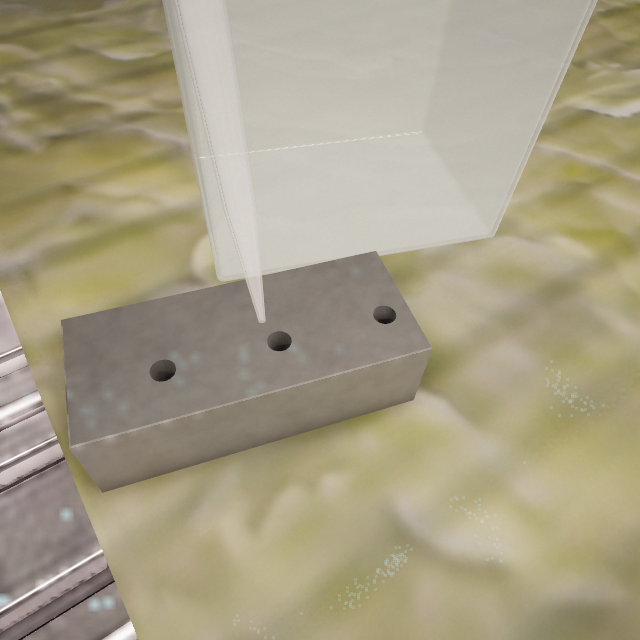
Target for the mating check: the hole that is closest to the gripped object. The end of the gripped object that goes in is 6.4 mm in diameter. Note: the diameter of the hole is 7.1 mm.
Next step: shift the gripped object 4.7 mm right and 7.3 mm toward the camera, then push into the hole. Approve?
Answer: No. Swing the gripped object's upper end 6.2° right and 16.1° toward the camera, pivoting on its leading end. Then make that move, and guide it straight in.
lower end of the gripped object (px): (262,321)
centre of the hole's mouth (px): (279,341)
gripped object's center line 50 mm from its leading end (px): (229,153)
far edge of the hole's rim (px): (278,331)
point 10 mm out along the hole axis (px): (278,319)

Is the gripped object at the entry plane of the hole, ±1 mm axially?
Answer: yes
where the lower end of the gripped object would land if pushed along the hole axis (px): (262,321)
